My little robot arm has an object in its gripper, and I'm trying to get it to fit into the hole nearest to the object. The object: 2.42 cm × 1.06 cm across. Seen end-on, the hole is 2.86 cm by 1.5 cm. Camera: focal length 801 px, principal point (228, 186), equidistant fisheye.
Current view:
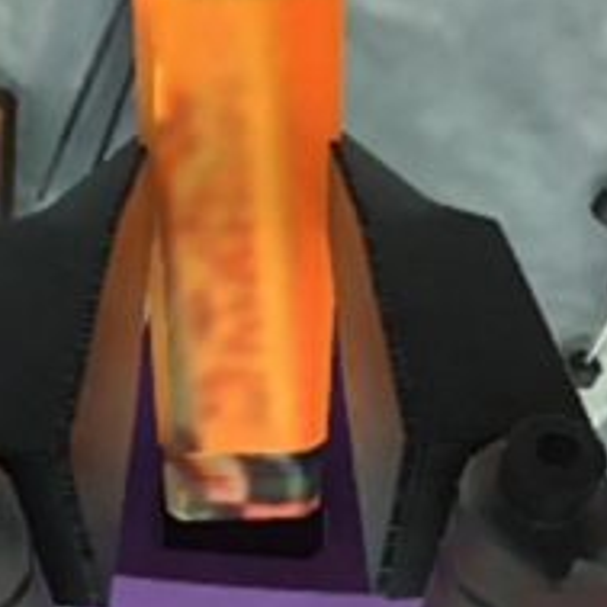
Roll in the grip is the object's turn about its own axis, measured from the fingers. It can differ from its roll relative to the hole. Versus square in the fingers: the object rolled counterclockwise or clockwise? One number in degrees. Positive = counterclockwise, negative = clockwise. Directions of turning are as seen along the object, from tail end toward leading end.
2
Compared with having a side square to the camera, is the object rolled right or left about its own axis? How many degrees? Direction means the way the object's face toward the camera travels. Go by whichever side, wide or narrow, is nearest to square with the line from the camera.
Right, 2 degrees
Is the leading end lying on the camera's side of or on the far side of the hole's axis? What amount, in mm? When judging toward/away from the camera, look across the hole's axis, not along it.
0 mm
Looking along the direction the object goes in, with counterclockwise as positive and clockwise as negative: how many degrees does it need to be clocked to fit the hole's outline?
-8°
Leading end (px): (242, 504)
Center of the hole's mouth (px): (237, 518)
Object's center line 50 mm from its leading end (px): (240, 211)
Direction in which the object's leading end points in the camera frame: [0.01, 0.94, 0.35]
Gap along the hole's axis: 3 mm
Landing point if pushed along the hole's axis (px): (242, 516)
